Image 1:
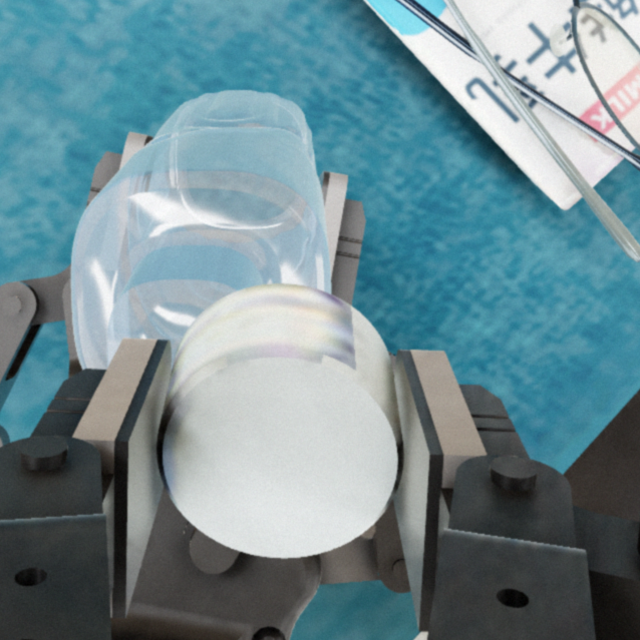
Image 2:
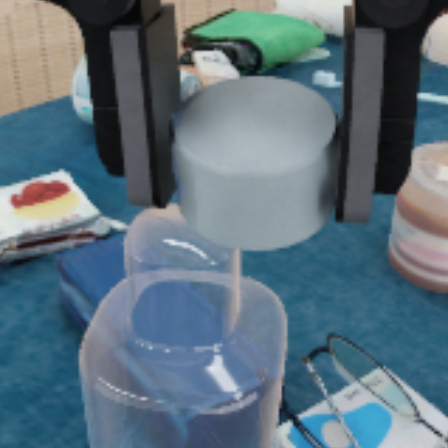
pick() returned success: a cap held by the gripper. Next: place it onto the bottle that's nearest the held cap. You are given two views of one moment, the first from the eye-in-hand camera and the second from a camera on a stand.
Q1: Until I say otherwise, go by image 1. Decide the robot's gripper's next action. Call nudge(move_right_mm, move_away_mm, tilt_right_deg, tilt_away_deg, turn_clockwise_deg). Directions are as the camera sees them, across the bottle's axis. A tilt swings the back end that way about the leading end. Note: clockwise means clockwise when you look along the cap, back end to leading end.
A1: nudge(-15.9, 2.7, -2, -11, 0)
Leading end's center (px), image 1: (282, 384)
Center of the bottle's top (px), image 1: (184, 357)
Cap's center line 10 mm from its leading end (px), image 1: (281, 425)
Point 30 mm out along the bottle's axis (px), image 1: (160, 442)
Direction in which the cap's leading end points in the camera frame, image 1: [0.02, -0.35, 0.94]
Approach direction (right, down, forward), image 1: [0.01, -0.16, 0.99]
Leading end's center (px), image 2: (256, 192)
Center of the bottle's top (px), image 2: (182, 232)
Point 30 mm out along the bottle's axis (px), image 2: (176, 105)
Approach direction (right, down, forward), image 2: [0.12, 0.90, 0.43]
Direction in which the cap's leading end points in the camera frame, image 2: [0.19, 0.79, 0.58]
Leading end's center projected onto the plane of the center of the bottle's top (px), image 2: (255, 237)
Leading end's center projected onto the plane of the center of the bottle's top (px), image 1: (283, 356)

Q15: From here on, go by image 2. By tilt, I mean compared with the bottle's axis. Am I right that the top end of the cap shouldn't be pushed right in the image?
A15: No

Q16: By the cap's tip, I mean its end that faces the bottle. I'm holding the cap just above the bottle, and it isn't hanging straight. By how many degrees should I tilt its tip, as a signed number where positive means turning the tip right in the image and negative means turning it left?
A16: -2°
